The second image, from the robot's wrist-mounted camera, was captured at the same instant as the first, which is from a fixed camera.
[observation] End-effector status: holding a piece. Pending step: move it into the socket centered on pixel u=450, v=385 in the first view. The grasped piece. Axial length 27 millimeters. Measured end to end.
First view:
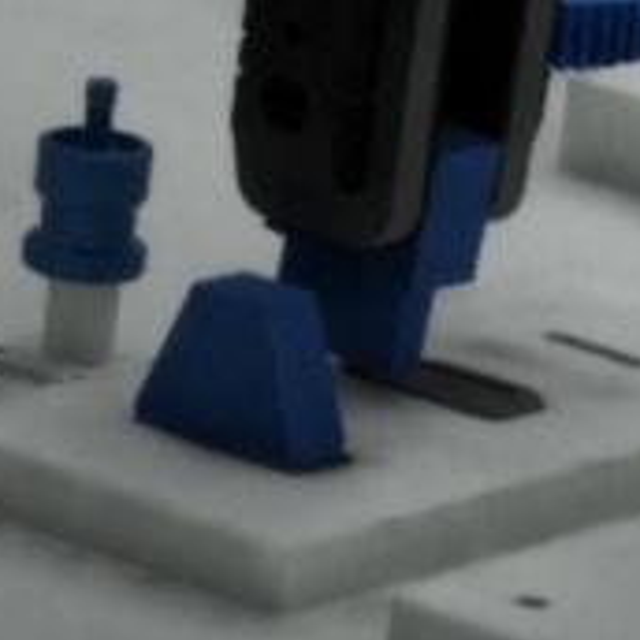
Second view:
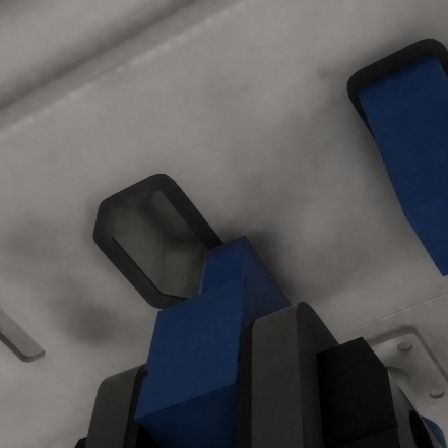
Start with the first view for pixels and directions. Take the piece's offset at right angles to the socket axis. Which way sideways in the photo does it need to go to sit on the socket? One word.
right
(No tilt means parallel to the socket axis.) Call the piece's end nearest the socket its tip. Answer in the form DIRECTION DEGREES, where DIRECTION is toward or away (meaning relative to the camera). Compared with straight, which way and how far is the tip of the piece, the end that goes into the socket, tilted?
away 3
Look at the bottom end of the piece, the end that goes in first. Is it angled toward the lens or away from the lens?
away
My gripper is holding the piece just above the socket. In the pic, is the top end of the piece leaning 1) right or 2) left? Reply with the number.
1
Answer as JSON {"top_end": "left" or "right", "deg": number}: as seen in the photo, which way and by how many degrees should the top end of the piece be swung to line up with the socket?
{"top_end": "left", "deg": 5}
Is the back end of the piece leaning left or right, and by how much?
Right, 5°
